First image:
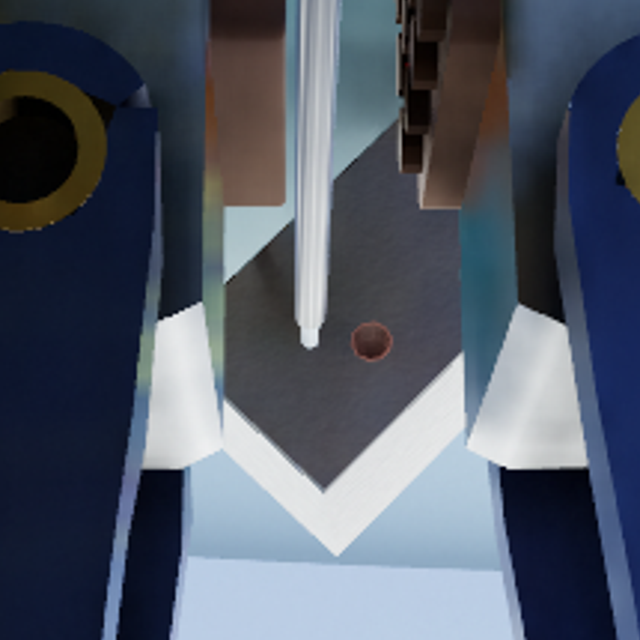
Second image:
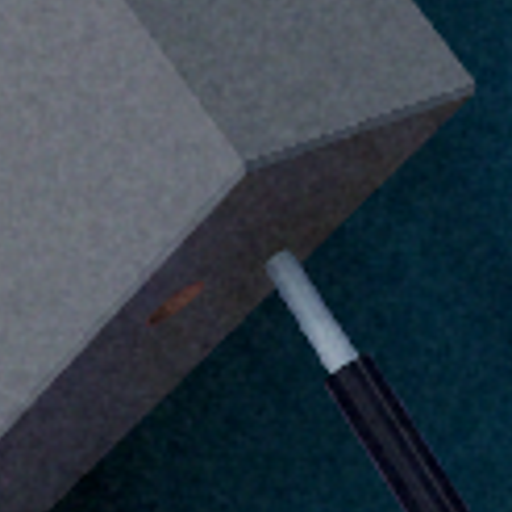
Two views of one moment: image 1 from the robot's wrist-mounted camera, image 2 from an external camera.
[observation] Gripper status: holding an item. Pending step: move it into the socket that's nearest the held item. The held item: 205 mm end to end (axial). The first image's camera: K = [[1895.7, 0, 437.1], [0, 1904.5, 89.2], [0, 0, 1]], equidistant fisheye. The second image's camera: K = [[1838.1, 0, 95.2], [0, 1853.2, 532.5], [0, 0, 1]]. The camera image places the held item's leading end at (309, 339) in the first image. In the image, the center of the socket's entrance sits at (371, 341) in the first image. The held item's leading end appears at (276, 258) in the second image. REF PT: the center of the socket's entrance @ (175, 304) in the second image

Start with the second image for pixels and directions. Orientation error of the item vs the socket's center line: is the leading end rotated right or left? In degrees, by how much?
3.8 deg right

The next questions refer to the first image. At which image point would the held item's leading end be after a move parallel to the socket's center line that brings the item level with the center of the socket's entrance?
(310, 344)

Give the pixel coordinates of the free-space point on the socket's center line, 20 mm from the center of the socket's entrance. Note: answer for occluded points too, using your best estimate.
(366, 289)

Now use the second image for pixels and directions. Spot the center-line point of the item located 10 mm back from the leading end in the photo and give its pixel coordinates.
(346, 367)

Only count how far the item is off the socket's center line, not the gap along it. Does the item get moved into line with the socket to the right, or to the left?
left

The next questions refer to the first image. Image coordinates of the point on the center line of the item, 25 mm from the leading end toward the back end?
(311, 272)

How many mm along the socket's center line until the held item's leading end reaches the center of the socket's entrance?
1.7 mm

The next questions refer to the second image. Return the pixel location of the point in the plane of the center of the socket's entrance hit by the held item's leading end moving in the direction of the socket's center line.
(263, 240)
